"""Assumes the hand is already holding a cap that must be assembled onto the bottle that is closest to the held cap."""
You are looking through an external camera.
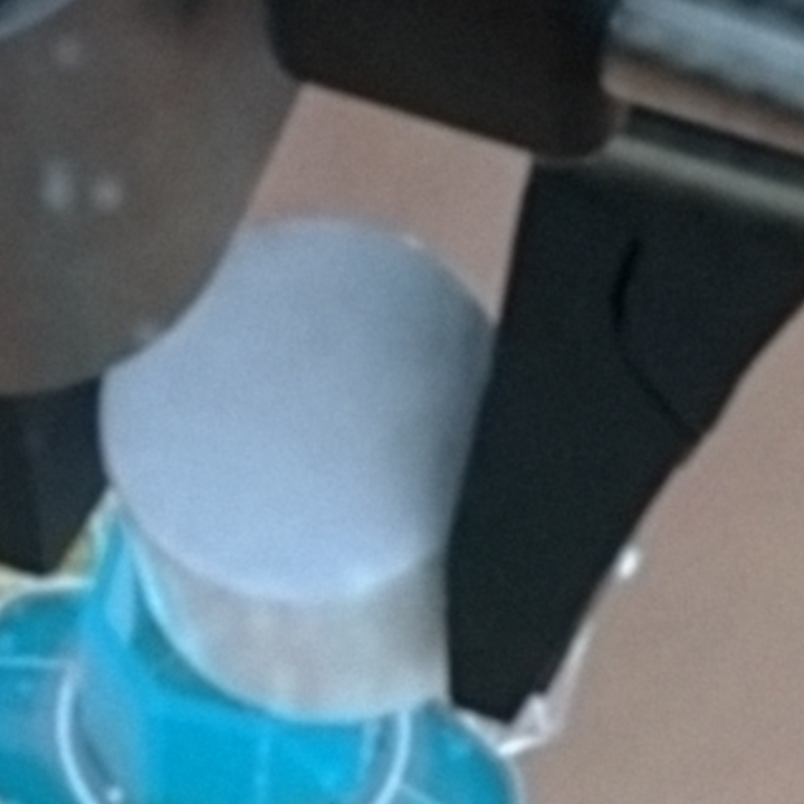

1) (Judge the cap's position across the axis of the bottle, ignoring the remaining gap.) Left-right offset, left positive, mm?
-5.5 mm
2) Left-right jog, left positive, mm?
5.5 mm
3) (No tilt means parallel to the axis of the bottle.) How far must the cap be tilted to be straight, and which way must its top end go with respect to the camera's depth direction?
8 degrees, top end away from the camera
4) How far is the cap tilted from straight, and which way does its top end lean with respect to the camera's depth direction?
8 degrees, top end toward the camera
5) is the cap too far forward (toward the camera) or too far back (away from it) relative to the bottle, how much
too far back, 2.0 mm
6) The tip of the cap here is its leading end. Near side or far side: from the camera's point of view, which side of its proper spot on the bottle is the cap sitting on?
Far side
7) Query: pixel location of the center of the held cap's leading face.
(344, 525)
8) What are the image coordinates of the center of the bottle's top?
(240, 595)
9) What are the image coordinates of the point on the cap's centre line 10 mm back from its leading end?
(323, 461)
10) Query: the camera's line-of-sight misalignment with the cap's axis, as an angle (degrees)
21
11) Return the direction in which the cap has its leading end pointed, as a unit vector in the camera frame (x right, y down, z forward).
[0.06, 0.37, 0.93]
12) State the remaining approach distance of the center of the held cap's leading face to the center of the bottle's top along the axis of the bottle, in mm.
5.5 mm
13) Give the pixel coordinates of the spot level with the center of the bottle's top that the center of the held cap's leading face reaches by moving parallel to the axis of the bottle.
(340, 570)
